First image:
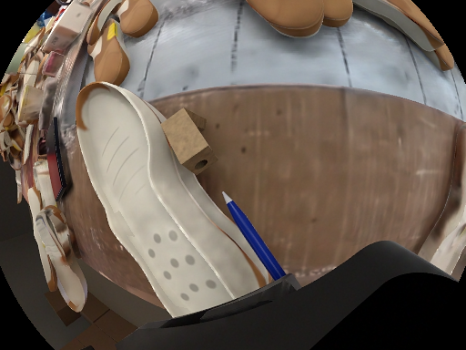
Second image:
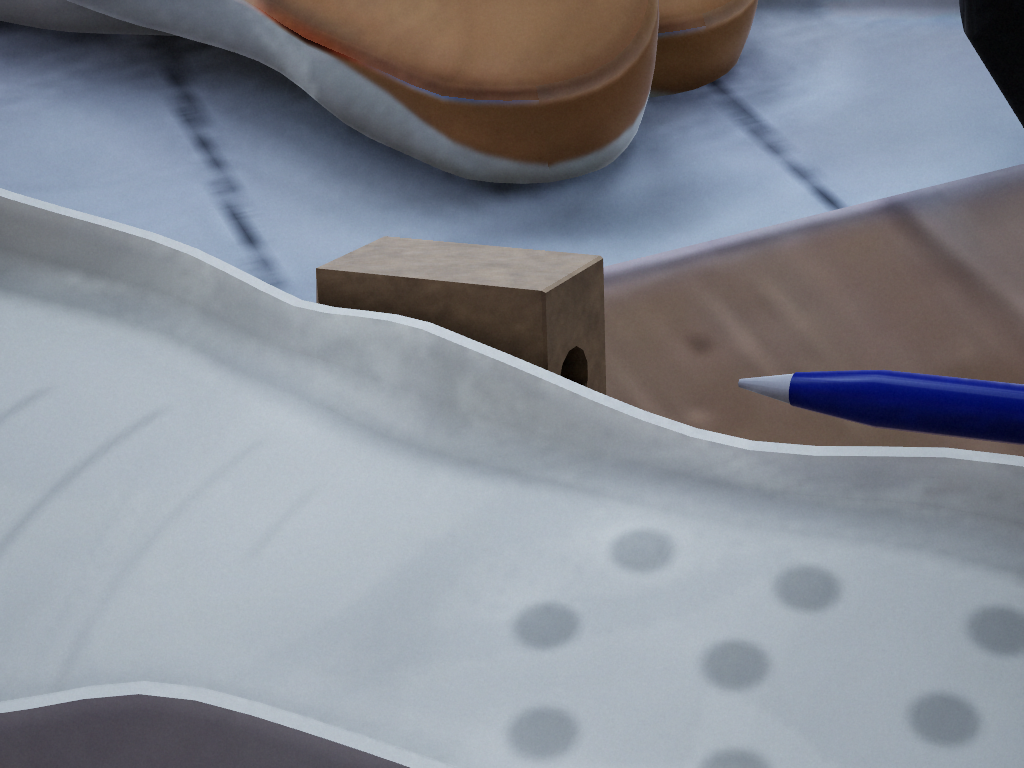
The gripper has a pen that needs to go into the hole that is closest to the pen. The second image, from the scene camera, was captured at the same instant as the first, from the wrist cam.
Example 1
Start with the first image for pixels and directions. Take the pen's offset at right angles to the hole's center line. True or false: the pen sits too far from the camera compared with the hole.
False
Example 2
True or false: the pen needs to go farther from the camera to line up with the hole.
True
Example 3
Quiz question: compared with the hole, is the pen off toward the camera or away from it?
Toward it
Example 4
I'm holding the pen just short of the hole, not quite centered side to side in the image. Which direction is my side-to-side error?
Rightward.
